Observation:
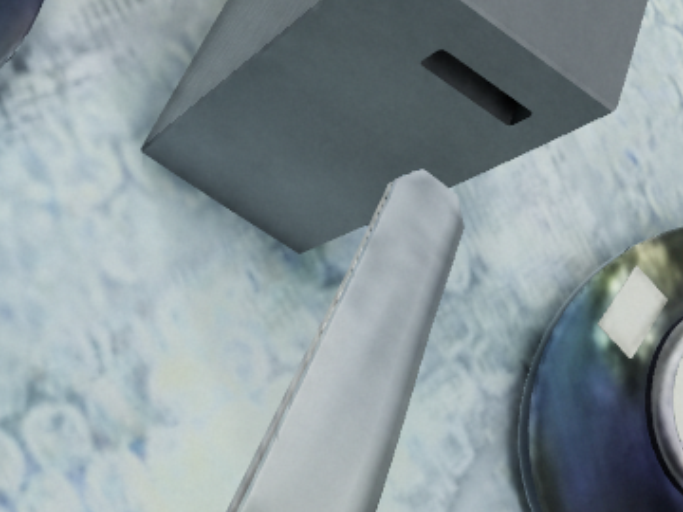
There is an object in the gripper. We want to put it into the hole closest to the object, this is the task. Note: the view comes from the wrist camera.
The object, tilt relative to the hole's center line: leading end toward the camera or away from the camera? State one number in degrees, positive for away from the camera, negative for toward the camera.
11.7
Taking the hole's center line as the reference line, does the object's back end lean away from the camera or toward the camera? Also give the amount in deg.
11.7° toward
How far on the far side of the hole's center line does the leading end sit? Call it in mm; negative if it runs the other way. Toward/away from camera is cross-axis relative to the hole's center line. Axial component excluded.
-1.6
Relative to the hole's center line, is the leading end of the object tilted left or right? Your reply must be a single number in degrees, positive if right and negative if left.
-0.9
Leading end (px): (434, 186)
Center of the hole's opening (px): (476, 88)
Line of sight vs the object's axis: 50.1°
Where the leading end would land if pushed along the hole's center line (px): (476, 80)
